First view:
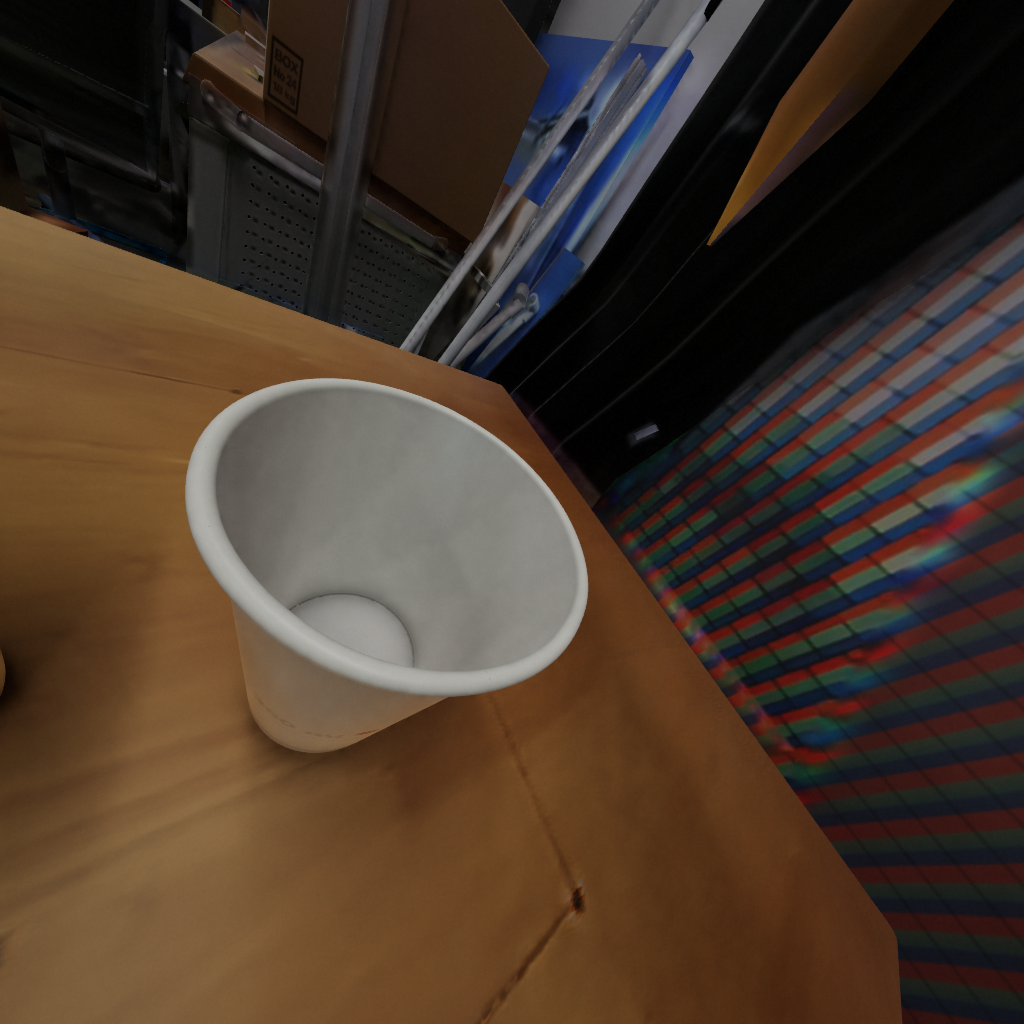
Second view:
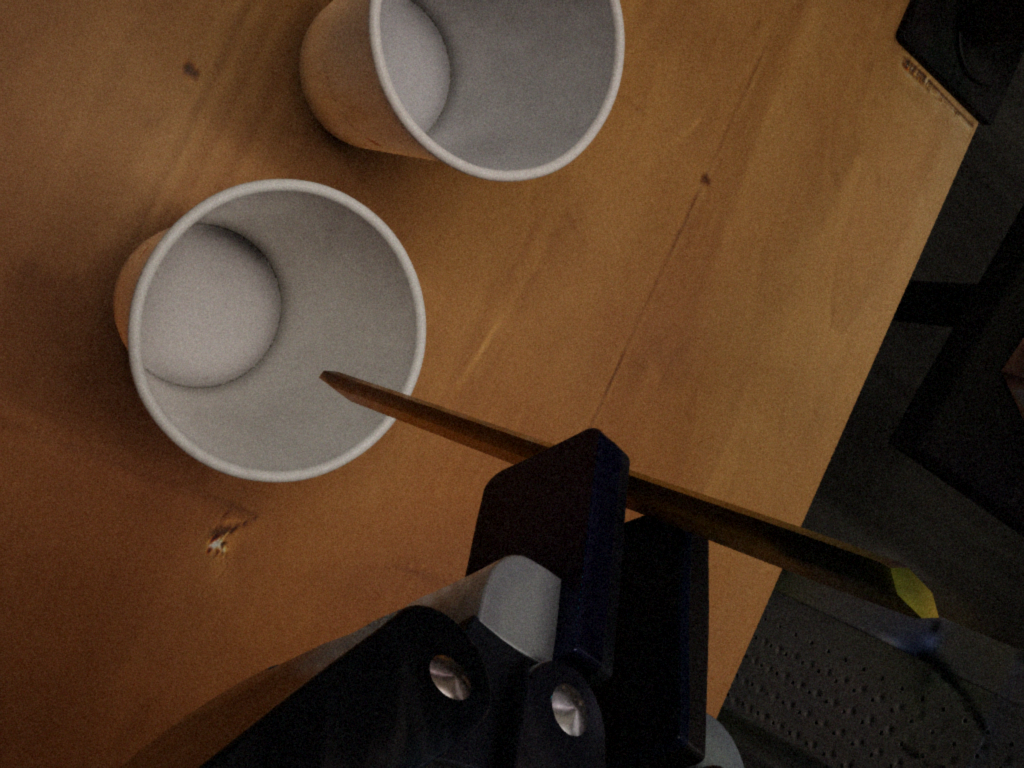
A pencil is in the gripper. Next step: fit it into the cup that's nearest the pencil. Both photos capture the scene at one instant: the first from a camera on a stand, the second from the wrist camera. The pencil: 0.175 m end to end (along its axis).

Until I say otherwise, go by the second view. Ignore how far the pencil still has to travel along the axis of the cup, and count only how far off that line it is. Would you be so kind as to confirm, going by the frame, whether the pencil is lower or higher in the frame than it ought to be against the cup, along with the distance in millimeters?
Lower, 7.9 mm
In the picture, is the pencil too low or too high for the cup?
It's too low in the picture.
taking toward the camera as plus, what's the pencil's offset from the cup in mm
+10.9 mm
